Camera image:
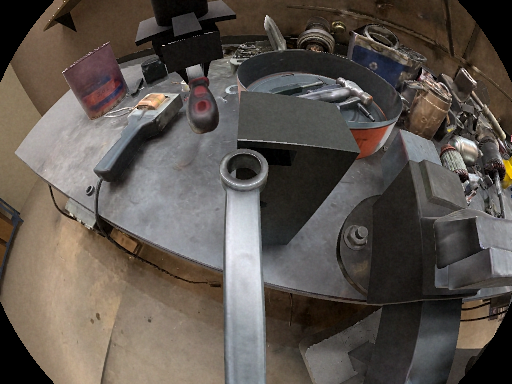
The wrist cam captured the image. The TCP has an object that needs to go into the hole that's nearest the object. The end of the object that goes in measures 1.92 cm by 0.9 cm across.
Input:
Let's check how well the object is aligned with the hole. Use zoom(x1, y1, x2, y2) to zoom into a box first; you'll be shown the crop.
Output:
zoom(120, 70, 380, 330)
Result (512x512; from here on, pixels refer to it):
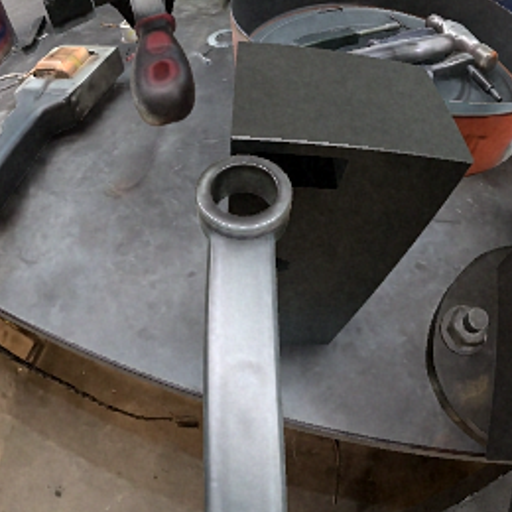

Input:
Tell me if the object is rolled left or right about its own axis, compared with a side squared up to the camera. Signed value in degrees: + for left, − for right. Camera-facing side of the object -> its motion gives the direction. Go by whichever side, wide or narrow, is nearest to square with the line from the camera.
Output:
+1

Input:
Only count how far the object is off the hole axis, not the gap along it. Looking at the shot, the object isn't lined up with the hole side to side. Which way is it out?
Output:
Left

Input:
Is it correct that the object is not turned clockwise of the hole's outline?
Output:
Yes

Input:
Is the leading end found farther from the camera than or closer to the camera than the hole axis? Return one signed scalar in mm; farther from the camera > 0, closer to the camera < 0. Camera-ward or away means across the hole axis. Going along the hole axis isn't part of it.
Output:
-3.2

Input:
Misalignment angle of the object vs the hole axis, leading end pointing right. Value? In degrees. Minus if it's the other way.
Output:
0

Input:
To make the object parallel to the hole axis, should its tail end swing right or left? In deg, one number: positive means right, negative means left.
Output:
0
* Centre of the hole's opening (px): (298, 171)
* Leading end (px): (244, 168)
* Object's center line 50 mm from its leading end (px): (241, 408)
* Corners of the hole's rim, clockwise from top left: (254, 151), (349, 158), (337, 189), (250, 184)
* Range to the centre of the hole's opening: 8.7 cm
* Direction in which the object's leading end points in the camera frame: [-0.02, -0.84, 0.54]
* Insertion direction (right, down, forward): [-0.02, -0.85, 0.53]
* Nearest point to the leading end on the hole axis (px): (299, 175)
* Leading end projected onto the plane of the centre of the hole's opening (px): (244, 164)
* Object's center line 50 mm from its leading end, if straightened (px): (243, 408)
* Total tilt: 1°
